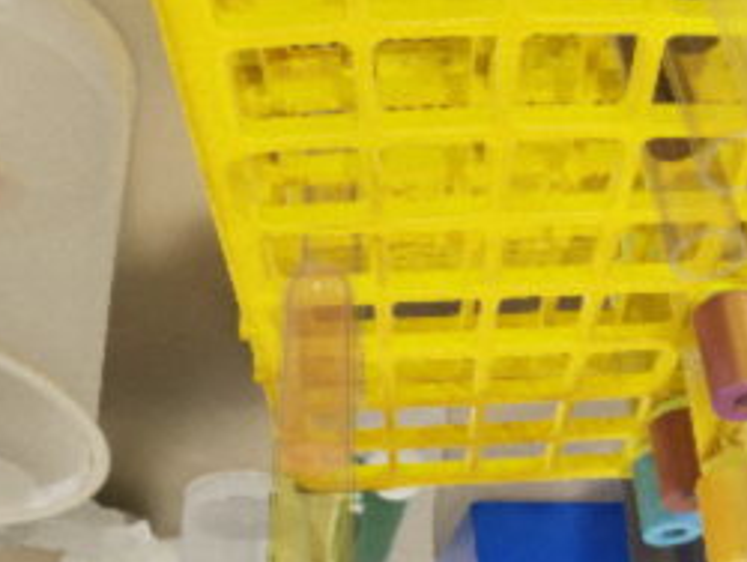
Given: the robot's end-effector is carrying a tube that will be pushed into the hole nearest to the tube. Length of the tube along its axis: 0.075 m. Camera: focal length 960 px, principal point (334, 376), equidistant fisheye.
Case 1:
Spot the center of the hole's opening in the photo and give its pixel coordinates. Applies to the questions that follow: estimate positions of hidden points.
(320, 268)

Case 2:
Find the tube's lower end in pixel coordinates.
(320, 265)

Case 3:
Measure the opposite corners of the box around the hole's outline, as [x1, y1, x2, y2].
[263, 233, 374, 299]

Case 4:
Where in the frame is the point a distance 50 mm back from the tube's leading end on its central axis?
(311, 547)

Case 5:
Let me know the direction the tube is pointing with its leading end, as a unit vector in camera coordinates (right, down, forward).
[0.02, -0.85, 0.53]

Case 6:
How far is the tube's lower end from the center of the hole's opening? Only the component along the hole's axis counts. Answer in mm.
1.6 mm

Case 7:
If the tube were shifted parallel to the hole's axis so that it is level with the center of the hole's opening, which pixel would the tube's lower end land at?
(320, 258)
